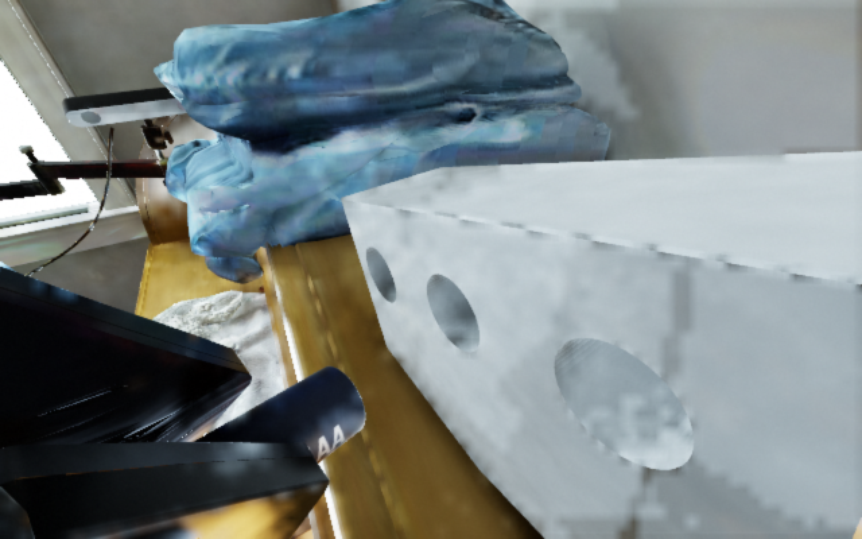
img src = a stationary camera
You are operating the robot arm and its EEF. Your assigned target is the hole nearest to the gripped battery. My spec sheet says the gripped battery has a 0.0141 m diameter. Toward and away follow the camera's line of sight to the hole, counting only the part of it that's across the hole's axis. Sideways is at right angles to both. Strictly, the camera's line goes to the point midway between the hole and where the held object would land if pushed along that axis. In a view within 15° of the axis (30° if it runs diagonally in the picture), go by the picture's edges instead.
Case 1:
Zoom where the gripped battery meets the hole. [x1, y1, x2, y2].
[240, 150, 590, 500]
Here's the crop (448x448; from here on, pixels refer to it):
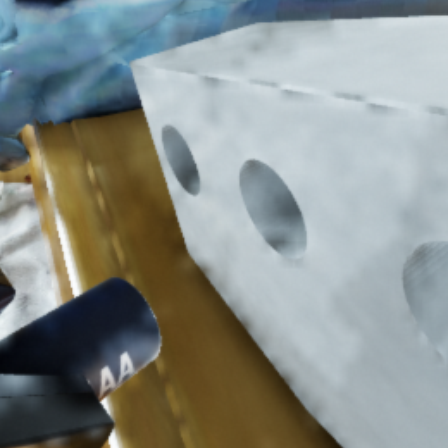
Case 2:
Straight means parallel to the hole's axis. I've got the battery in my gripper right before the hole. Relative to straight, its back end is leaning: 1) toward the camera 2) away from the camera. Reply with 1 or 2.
1
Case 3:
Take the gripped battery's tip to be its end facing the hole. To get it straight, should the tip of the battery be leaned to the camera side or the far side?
Lean it 21° to the camera side.
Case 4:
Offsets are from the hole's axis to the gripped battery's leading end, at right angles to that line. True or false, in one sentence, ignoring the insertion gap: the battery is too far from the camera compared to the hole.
True, it is too far from the camera.
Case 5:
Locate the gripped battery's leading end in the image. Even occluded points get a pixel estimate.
(132, 316)
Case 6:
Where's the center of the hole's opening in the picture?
(270, 209)
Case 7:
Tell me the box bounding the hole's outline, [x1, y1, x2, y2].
[239, 159, 307, 259]
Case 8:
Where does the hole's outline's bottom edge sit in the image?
(297, 258)
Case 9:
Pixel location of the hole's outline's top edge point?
(244, 162)
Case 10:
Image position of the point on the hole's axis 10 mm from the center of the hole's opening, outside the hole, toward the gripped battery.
(224, 234)
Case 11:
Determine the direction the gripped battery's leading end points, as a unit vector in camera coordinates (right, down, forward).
[0.62, -0.27, 0.73]
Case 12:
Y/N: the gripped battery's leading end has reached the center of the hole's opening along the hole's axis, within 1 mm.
no
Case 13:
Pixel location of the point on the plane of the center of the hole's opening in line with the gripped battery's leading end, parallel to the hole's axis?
(278, 232)
